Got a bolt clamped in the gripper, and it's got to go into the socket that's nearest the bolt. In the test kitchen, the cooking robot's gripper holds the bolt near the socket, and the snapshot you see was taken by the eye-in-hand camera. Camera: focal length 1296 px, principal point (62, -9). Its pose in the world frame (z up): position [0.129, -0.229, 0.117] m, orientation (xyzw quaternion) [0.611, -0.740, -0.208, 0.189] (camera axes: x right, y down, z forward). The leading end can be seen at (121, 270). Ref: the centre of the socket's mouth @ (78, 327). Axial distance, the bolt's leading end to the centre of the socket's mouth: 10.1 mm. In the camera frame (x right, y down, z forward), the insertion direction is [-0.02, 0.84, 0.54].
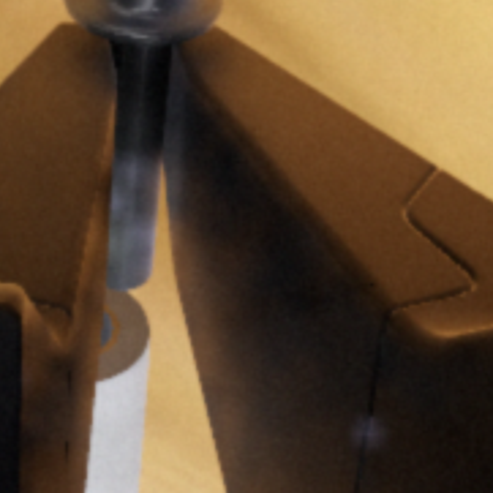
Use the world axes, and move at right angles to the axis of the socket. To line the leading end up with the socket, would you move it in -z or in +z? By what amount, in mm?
-z, 2.4 mm
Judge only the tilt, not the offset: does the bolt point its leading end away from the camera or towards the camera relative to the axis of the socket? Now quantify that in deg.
0°
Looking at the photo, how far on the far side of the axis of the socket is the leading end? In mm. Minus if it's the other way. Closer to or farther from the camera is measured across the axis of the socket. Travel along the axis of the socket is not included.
-2.1
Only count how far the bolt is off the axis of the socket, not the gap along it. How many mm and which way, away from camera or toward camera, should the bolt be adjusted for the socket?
2.1 mm away from the camera.
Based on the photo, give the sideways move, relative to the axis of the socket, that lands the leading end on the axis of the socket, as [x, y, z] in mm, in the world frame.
[0.7, 3.6, -2.4]
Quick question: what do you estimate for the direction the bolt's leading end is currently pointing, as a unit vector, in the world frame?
[-0.98, 0.21, 0.00]
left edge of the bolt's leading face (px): (90, 268)
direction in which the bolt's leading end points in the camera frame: [-0.03, 0.84, 0.54]
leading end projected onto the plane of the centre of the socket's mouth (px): (117, 345)
